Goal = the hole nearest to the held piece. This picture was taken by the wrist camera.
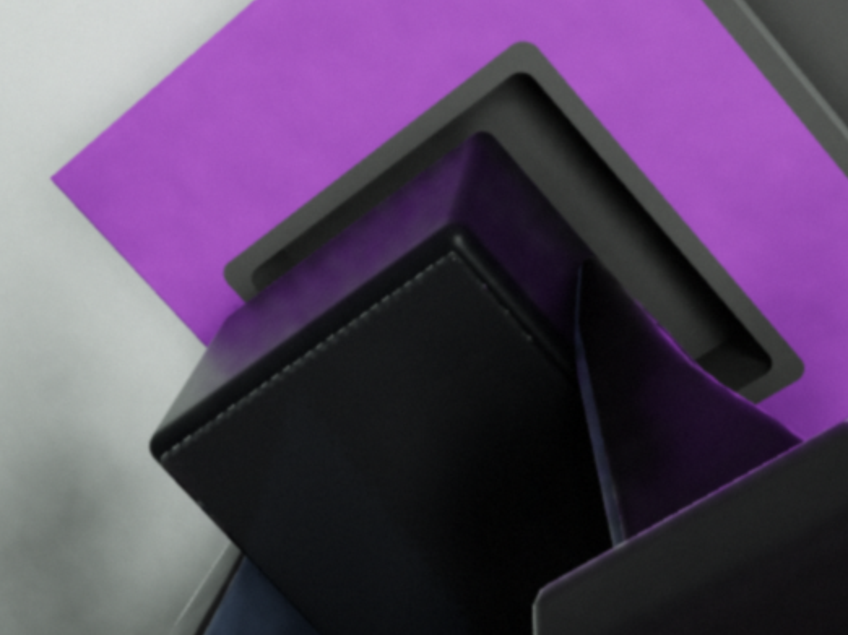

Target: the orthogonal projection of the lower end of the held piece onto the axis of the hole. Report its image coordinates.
(500, 331)

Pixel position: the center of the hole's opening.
(502, 319)

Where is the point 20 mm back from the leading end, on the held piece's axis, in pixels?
(448, 453)

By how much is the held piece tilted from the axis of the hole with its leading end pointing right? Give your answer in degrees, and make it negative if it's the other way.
0

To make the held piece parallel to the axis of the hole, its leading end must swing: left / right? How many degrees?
0°

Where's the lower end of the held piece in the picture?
(467, 360)

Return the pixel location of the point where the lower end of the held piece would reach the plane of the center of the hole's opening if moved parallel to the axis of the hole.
(470, 348)

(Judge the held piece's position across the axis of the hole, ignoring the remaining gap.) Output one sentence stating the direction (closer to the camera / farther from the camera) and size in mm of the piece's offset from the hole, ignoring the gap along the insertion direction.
The piece is 5.5 mm farther from the camera.

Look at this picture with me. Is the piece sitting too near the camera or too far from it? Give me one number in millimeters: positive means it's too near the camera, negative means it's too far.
-5.5 mm

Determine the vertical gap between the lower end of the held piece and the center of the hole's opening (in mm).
3.0 mm

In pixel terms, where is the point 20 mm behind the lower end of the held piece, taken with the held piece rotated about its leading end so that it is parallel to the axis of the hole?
(447, 454)

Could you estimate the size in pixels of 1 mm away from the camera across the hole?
6.5

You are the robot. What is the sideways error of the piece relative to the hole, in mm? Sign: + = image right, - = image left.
-3.5 mm

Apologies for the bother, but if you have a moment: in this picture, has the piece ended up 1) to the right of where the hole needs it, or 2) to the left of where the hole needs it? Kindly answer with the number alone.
2
